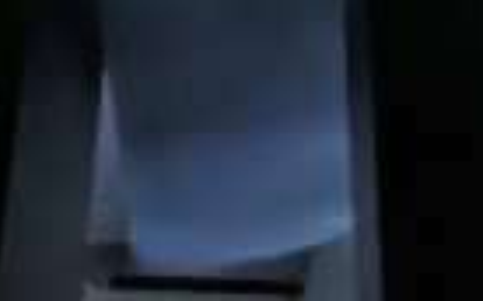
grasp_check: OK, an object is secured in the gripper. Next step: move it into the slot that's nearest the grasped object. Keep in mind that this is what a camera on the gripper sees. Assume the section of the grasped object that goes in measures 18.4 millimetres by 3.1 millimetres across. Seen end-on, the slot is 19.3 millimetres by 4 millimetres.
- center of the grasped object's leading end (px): [251, 245]
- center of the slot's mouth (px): [197, 268]
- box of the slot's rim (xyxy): [82, 239, 311, 296]
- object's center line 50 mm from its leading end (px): [235, 47]
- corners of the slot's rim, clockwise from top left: [86, 239], [311, 248], [310, 296], [82, 288]
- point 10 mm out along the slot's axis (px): [192, 253]
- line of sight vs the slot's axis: 6.9°
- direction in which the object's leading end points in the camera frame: [0.02, 0.47, 0.88]
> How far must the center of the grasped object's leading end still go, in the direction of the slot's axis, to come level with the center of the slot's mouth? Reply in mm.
Can't tell exactly from nearly end-on: probably 3 to 20 mm. A look from the side would help.
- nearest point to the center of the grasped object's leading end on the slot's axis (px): [193, 256]
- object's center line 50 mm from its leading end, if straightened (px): [241, 124]
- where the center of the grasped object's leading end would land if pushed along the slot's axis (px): [252, 257]
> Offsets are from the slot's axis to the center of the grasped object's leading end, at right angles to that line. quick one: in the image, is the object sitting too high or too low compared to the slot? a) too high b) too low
a
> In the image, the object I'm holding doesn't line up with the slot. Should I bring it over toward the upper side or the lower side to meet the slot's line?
lower
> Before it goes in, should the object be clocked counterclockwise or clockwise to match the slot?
clockwise
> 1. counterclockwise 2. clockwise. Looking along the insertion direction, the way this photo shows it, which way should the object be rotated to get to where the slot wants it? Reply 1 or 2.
2
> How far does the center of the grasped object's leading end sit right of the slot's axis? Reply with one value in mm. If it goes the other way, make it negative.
5
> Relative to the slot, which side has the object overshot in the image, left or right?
Right
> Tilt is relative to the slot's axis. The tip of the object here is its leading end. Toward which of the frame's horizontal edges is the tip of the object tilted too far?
Toward the bottom edge
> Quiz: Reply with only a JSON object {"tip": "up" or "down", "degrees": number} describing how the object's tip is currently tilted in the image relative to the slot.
{"tip": "down", "degrees": 4.9}
